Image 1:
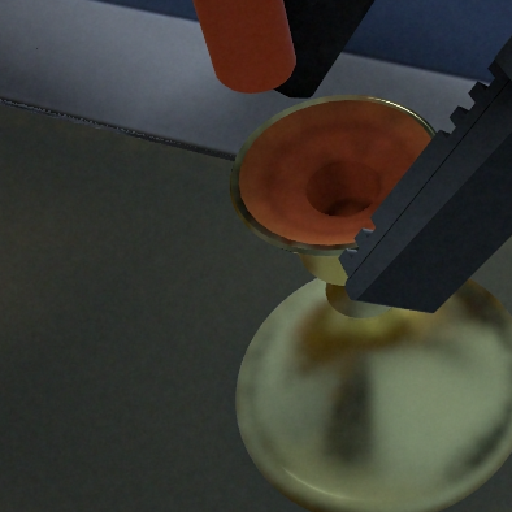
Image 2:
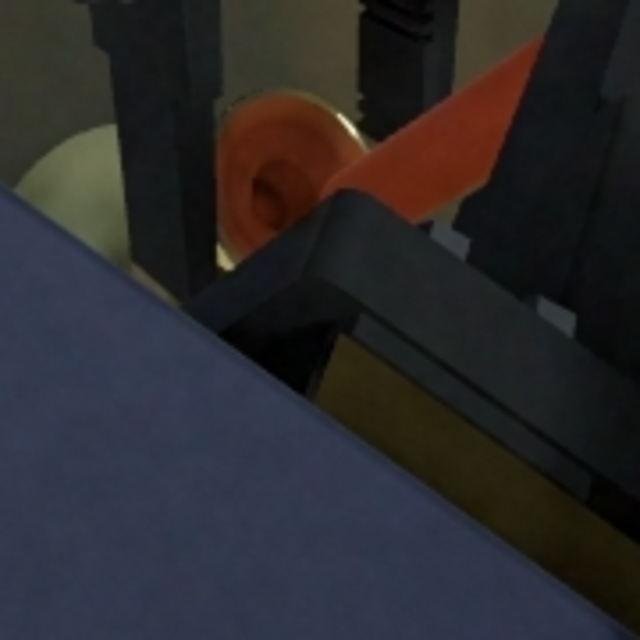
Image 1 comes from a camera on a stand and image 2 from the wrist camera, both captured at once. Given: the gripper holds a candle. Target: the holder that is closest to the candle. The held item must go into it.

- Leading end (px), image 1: (257, 70)
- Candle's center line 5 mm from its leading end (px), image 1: (249, 41)
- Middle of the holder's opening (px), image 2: (296, 187)
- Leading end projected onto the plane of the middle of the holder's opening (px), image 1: (283, 161)
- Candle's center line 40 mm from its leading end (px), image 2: (488, 125)
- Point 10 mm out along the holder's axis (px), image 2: (325, 169)
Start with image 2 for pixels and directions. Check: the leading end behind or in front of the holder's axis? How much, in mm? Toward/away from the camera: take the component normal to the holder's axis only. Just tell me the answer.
In front, 5 mm
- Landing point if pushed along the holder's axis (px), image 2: (294, 243)
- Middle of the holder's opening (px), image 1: (338, 166)
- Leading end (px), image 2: (350, 212)
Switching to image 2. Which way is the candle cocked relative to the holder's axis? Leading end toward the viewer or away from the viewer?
Away
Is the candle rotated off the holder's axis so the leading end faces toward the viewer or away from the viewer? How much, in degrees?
Away, 2°
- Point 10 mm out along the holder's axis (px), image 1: (328, 120)
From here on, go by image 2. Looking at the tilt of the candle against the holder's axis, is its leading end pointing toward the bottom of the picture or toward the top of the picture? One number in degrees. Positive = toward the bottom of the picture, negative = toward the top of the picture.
1
